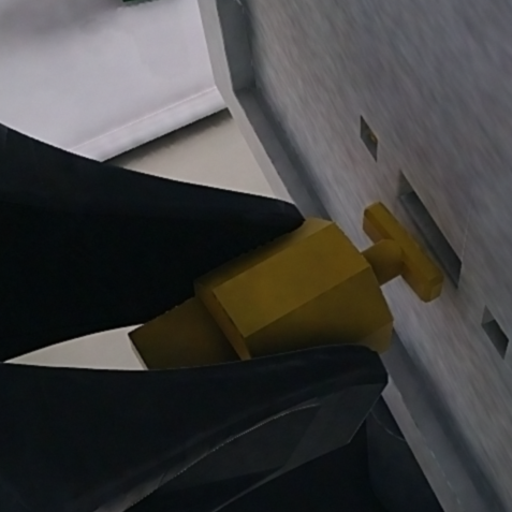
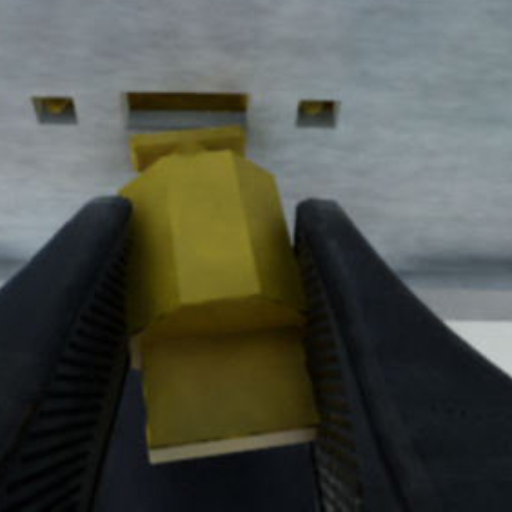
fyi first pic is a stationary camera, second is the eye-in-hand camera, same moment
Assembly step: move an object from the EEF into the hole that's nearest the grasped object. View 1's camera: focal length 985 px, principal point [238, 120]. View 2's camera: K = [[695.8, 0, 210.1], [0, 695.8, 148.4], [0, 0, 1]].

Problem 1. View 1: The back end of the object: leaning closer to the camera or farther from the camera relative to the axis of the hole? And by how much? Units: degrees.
Closer, 6 degrees
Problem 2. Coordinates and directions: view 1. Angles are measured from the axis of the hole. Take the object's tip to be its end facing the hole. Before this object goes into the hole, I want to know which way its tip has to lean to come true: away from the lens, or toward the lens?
Toward the lens
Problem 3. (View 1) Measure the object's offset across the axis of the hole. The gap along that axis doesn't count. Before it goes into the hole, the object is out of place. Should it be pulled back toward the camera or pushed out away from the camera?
Pulled back
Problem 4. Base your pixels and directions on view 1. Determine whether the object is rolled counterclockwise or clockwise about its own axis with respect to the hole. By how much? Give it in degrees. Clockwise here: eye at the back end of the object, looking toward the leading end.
Clockwise, 1 degree
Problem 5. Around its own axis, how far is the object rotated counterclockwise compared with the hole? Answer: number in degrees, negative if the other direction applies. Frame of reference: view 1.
-1
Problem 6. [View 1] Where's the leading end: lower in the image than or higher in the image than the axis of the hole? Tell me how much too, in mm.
Lower, 2.0 mm
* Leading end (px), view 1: [411, 245]
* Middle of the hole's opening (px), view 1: [426, 227]
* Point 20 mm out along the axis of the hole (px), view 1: [325, 267]
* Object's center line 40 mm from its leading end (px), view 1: [223, 353]
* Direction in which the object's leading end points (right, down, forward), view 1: [0.86, -0.43, 0.30]
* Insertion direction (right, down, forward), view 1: [0.92, -0.34, 0.18]
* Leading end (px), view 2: [186, 139]
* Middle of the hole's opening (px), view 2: [185, 112]
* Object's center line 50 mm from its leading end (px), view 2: [231, 424]
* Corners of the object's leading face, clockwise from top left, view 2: [128, 131], [243, 120], [241, 147], [131, 157]
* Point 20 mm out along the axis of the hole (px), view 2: [180, 207]
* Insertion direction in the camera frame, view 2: [0.02, -0.78, 0.63]
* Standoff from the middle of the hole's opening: 2.9 mm
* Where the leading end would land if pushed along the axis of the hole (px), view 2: [187, 127]
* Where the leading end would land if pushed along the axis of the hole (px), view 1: [425, 239]
